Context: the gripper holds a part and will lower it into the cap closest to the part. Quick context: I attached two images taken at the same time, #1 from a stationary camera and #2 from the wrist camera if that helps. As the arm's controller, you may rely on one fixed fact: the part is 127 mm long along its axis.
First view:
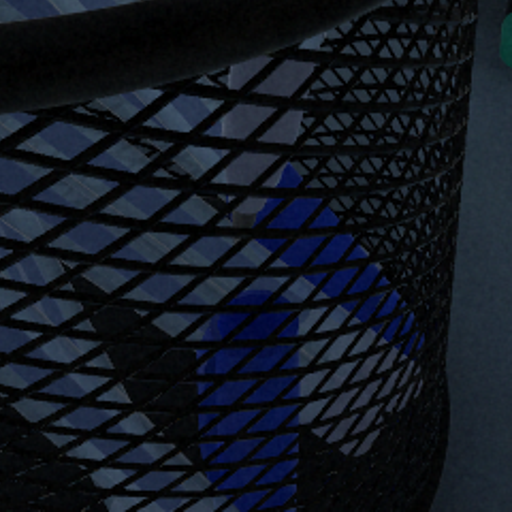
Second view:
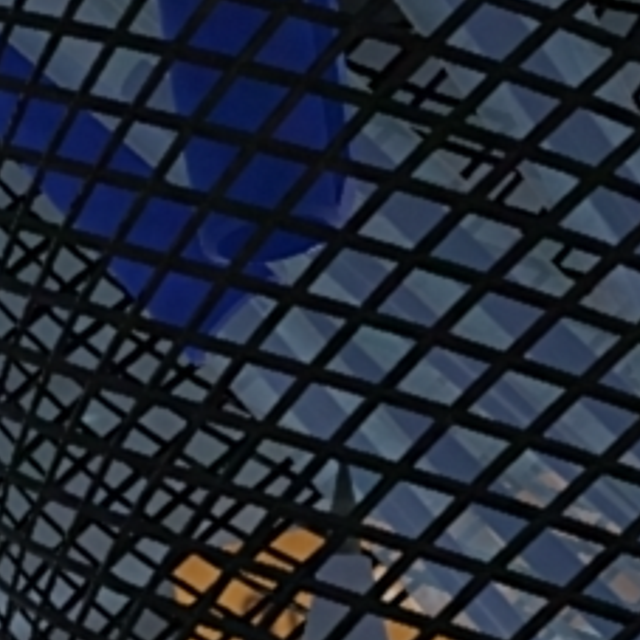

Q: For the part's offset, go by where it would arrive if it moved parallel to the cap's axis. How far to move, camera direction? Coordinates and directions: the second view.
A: 4.9 mm away from the camera.
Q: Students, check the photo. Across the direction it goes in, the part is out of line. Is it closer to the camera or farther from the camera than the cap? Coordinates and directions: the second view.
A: Closer
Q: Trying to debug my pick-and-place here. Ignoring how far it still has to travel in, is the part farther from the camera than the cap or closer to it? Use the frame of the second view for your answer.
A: Closer
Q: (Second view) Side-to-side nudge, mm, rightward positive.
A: -1.8 mm
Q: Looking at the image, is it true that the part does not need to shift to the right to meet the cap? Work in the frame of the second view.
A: Yes
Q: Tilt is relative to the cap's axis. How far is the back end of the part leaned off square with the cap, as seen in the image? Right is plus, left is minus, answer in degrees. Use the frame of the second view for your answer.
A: -10°
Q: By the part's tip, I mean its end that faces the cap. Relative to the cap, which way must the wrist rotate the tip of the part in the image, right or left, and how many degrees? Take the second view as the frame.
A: Left, 10 degrees
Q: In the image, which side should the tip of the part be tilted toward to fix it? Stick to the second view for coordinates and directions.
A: Left
